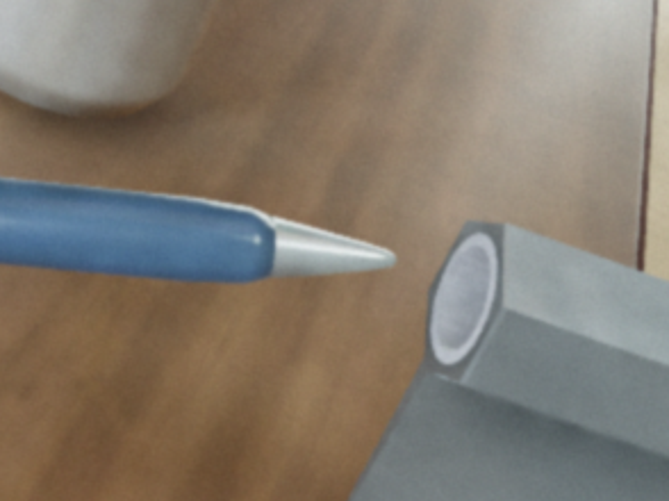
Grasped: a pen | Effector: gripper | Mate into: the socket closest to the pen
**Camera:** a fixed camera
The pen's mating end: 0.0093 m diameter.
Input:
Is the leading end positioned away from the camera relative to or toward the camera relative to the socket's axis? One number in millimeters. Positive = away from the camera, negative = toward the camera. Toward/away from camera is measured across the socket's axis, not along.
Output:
-0.6
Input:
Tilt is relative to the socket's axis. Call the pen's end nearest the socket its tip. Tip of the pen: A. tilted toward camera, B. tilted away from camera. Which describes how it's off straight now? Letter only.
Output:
A
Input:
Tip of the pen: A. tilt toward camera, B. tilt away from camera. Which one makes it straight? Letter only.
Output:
B
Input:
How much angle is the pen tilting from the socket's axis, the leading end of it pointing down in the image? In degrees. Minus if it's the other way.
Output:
-13.6
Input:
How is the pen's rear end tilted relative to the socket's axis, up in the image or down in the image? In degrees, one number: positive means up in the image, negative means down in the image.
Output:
-13.6
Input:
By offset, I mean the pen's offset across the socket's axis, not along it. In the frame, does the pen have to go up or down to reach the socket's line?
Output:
It has to go down in the frame.
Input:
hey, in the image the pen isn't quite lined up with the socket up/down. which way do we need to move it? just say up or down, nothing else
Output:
down
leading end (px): (396, 260)
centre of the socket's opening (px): (463, 297)
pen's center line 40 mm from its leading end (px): (57, 226)
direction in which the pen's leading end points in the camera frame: [0.99, 0.11, 0.04]
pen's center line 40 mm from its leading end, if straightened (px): (77, 147)
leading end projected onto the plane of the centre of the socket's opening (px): (468, 285)
